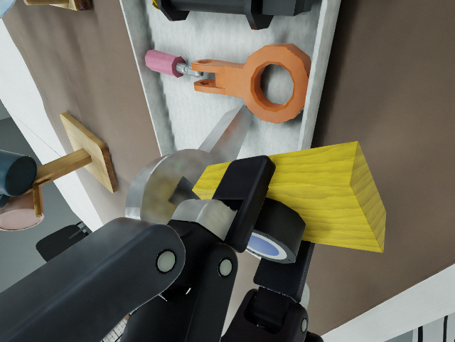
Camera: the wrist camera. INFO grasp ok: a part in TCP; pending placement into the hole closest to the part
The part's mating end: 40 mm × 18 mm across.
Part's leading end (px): (221, 199)
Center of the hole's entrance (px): (198, 205)
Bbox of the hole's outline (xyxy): [167, 175, 223, 233]
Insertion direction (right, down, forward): [-0.67, 0.12, 0.73]
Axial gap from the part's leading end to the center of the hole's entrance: 23.4 mm
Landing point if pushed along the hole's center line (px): (198, 200)
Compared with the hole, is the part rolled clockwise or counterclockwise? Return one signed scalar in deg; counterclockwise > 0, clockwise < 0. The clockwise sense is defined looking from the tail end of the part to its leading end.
-3.3
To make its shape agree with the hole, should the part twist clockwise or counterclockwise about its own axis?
Counterclockwise
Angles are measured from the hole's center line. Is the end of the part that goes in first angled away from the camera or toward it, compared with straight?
toward
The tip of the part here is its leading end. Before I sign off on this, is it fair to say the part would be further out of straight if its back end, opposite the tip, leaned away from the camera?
Yes
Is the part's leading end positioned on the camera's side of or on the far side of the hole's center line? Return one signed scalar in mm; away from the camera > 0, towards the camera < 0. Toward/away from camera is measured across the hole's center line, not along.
0.2
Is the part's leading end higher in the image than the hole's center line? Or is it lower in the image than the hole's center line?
Higher
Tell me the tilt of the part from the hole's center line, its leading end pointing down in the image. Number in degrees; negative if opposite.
-1.6
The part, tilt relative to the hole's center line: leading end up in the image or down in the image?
Up
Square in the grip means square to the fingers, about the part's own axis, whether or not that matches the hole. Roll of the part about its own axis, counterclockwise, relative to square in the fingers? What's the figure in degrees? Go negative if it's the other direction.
-1.1
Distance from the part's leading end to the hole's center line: 3.5 mm
